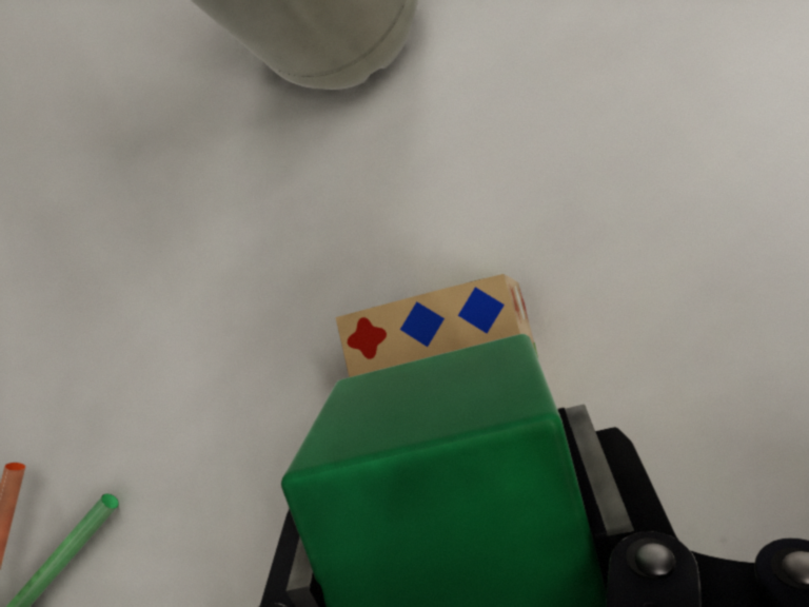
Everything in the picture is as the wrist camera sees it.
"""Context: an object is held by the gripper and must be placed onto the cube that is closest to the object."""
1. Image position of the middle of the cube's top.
(437, 383)
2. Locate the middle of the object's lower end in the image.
(455, 444)
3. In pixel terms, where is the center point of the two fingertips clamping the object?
(454, 458)
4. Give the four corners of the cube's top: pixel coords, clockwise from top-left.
(333, 316), (505, 270), (553, 456), (373, 490)
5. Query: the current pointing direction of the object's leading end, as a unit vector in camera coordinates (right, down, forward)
[0.09, -0.23, 0.97]
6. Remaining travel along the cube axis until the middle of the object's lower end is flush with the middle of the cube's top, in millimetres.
Can't tell exactly when looking along the axis: about 11 to 30 mm. A look from the side would settle it.
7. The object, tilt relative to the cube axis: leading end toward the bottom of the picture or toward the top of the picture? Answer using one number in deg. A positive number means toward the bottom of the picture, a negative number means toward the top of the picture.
-15
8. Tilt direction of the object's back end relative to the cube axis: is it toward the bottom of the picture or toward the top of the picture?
Down
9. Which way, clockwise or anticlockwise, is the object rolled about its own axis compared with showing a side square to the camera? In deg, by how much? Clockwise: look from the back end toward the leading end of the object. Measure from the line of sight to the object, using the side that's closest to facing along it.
Anticlockwise, 17°
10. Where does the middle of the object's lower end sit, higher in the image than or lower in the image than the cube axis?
Lower
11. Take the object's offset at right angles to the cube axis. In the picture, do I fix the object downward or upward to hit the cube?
Fix it upward in the picture.
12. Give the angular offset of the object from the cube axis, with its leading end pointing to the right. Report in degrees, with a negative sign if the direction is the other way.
-9
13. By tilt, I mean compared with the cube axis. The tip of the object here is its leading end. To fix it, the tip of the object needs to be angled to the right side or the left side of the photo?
It needs to be angled to the right side.
